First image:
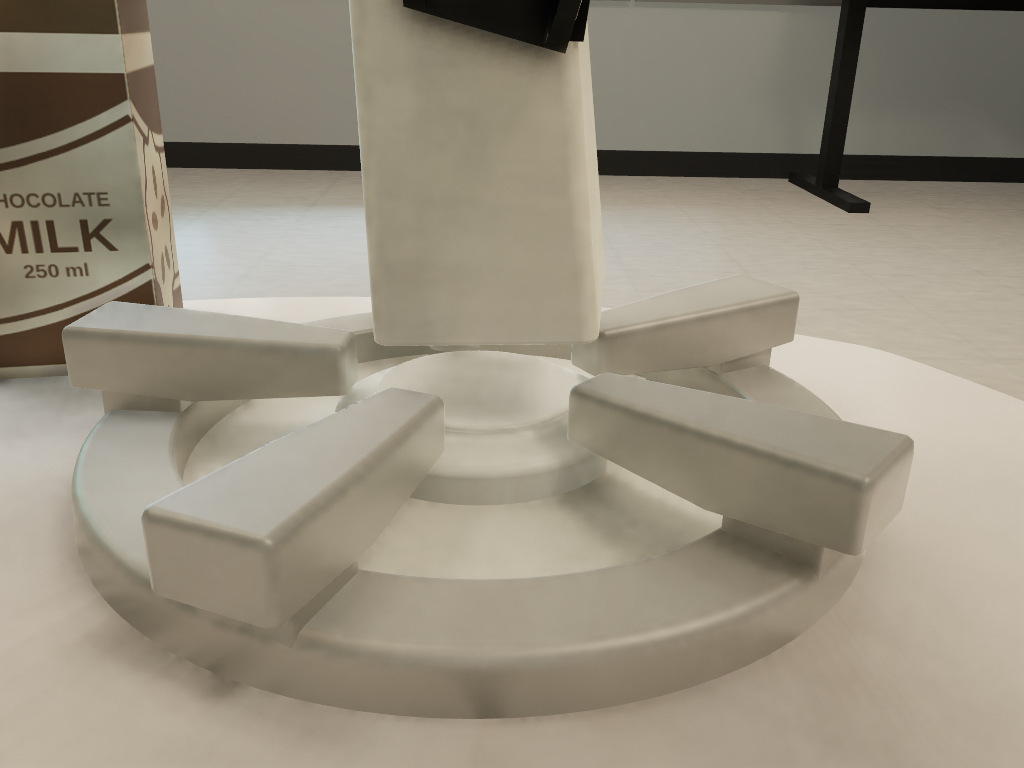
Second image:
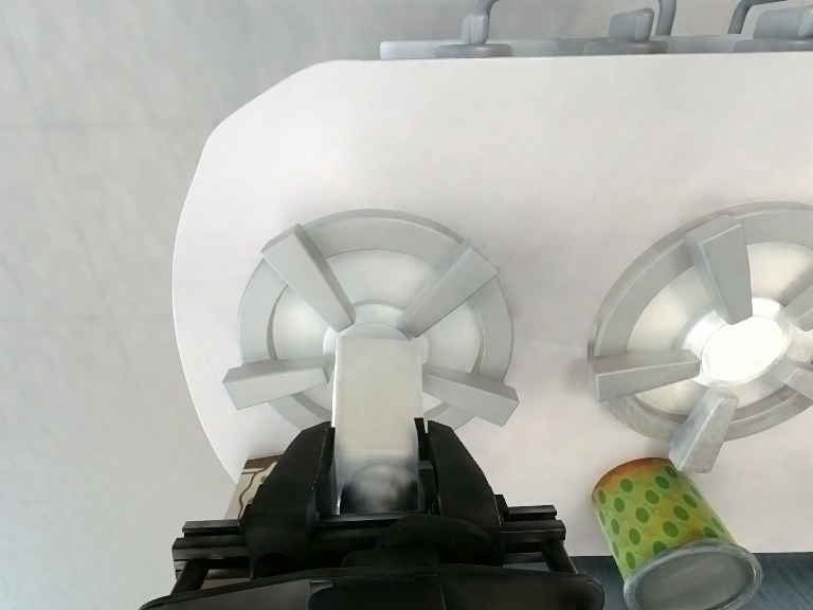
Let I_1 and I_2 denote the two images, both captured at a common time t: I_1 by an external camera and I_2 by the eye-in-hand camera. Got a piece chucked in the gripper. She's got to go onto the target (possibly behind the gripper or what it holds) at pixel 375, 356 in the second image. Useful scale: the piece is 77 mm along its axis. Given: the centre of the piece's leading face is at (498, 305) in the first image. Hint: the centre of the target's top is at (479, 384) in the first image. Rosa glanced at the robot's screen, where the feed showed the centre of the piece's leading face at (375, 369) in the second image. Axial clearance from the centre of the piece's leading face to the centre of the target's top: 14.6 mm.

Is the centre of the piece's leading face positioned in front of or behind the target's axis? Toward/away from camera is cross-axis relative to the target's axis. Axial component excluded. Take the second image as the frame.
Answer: In front
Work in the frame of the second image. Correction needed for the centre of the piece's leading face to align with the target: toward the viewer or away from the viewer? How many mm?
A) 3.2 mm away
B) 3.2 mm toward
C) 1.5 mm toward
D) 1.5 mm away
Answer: A
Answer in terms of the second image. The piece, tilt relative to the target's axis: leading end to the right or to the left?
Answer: Left
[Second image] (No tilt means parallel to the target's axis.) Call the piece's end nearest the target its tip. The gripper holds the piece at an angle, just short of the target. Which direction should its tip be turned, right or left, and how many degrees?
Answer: Right, 3.8 degrees
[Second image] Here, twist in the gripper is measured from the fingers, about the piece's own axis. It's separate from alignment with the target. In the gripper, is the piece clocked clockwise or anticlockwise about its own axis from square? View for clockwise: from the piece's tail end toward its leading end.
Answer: Clockwise
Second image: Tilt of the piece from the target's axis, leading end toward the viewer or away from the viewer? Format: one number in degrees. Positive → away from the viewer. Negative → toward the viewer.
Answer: -4.5
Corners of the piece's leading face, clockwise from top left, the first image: (420, 274), (605, 270), (598, 345), (370, 347)
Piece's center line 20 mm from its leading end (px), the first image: (489, 187)
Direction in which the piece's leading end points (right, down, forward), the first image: [0.06, 0.90, 0.43]
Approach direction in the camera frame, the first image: [-0.02, 0.93, 0.37]
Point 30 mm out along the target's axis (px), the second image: (371, 398)
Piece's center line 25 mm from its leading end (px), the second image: (375, 412)
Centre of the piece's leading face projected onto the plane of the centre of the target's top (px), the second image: (377, 351)
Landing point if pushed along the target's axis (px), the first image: (497, 386)
